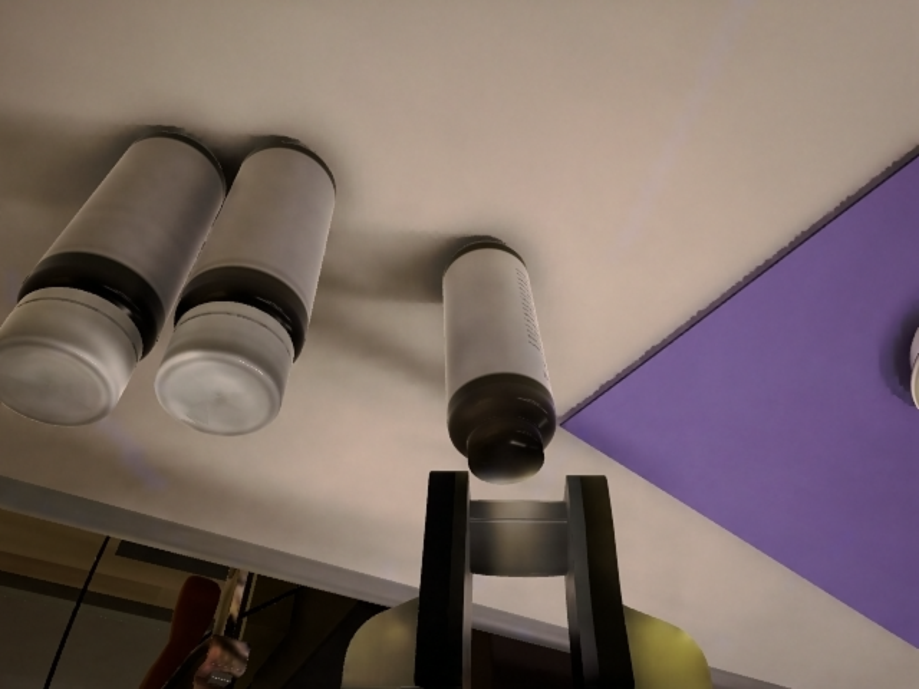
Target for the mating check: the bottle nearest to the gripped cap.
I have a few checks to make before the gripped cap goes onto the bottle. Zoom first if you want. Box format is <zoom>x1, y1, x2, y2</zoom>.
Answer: <zoom>410, 380, 660, 630</zoom>
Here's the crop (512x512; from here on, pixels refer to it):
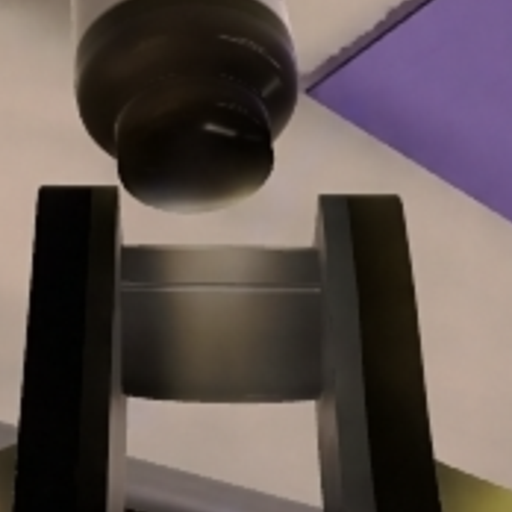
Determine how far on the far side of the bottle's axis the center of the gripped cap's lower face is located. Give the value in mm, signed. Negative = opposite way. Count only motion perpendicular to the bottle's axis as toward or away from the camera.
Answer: 0.7
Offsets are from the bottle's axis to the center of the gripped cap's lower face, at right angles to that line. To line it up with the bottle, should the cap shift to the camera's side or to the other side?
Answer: the camera's side
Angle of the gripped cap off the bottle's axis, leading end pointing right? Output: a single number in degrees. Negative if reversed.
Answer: 6
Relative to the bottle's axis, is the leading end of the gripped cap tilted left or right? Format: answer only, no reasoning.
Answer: right
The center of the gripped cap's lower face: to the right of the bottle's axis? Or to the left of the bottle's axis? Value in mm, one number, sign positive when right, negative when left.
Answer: 1.6
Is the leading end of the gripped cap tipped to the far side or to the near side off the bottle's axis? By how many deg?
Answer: near side, 35 degrees
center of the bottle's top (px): (195, 165)
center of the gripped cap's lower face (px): (221, 247)
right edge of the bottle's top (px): (274, 156)
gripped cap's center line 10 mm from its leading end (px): (223, 355)
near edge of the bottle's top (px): (189, 112)
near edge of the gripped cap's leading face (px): (212, 245)
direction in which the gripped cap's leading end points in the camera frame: [0.01, -0.97, 0.24]
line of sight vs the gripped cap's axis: 89 degrees
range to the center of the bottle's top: 14.1 cm
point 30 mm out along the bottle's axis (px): (227, 441)
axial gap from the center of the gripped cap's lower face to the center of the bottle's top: 9.8 mm
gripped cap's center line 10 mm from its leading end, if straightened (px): (233, 338)
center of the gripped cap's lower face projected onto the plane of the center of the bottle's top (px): (211, 167)
